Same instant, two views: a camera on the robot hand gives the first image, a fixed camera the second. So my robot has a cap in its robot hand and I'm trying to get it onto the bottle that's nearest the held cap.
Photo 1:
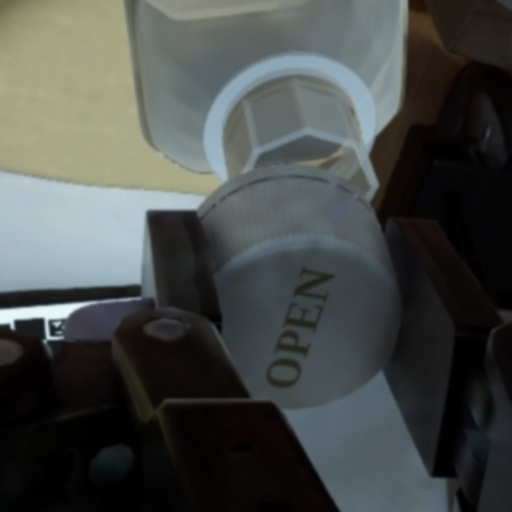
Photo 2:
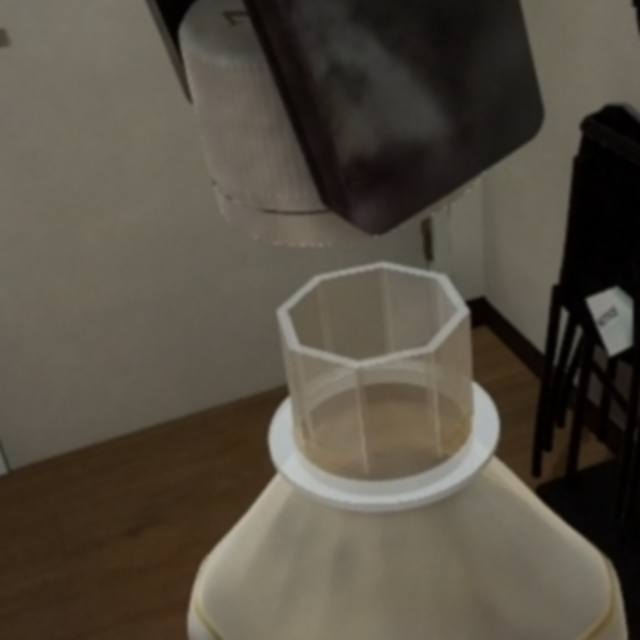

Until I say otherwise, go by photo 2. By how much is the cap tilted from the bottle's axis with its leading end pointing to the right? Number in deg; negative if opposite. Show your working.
Leading end at [352, 169]
10 mm back along its center line: [334, 88]
If it were straight, that would be at [343, 84]
The difference has a component of 9.2 px to the left
At about 9.36 px/mm, that's 9.2 / 9.36 = 1.0 mm
Its rear end leans asin(1.0 / 10) = 6° that way, so its leading end points to the right
So: 6
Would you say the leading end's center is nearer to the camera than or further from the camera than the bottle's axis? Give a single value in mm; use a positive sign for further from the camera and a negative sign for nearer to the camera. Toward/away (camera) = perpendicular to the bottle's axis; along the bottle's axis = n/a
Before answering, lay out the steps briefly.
Photo 2: leading end at [352, 169], bottle at [370, 310]
Photo 1: leading end at [280, 253], bottle at [305, 190]
Let g be the gap along the axis, d the offset away from photo 2's camera, and s the offset to the right in photo 2
s ≈ -0.3 mm
In photo 2 it looks 16.1 mm out along the axis: 0.85 g + 0.53 d = 16.1
In photo 1 it looks -6.2 mm across the axis (right is positive): 0.67 d - 0.74 s = -6.2
Solving: g = 24.9 mm, d = -9.6 mm
So: -9.6
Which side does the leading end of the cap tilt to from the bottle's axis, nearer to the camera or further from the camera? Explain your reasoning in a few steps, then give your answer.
If it were straight, the cap would be seen about 66° from end-on
It's seen about 62° from end-on
Its rear end leans 66 - 62 = 4° nearer to the camera, so its leading end points further from the camera
So: Further
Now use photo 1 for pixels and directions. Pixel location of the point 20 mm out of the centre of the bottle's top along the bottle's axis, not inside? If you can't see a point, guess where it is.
[323, 259]
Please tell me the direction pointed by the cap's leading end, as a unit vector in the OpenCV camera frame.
[0.01, -0.50, 0.86]
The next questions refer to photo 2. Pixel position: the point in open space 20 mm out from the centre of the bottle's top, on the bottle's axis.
[355, 173]
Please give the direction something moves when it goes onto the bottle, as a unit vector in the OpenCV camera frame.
[0.14, 0.84, 0.53]
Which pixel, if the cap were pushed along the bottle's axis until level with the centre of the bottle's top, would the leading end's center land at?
[371, 351]
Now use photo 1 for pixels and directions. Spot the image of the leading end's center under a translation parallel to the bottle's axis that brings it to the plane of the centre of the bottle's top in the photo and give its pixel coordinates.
[261, 166]
